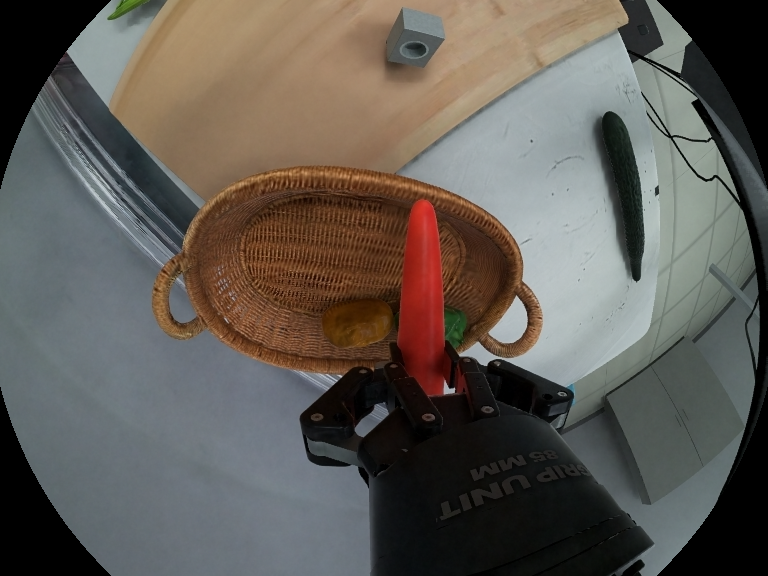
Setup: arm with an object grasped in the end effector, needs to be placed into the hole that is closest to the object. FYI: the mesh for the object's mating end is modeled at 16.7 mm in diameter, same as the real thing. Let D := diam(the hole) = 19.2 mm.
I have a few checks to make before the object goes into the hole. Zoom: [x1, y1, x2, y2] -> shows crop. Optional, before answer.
[240, 30, 550, 340]
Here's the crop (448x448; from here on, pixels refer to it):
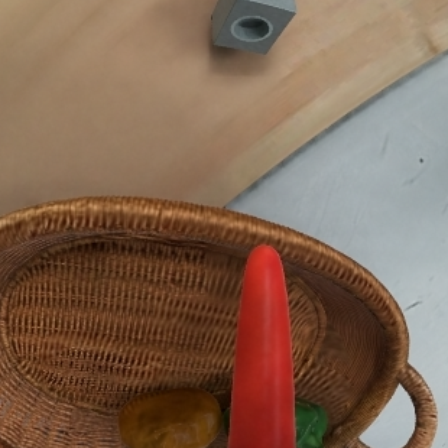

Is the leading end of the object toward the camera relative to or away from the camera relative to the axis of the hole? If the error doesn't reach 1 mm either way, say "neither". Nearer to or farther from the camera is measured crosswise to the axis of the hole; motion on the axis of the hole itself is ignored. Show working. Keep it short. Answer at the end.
Leading end at (263, 245), hole at (251, 29)
Gap along the axis ≈ 128.6 mm
Pushed straight in, it lands at (248, 32)
Its miss has a component of 2.8 px away from the camera
Scale that way ≈ 1.13 px/mm
Offset = 2.8 / 1.13 = 2.5 mm
Answer: Away

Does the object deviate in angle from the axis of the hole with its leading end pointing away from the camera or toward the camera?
Toward
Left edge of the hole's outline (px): (234, 30)
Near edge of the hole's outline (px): (250, 17)
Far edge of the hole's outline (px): (252, 39)
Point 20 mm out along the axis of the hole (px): (254, 53)
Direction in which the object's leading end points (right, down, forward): [-0.04, -0.97, -0.25]
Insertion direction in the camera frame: [-0.02, -1.00, -0.09]
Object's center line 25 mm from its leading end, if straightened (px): (265, 299)
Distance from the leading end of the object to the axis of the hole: 3.1 mm
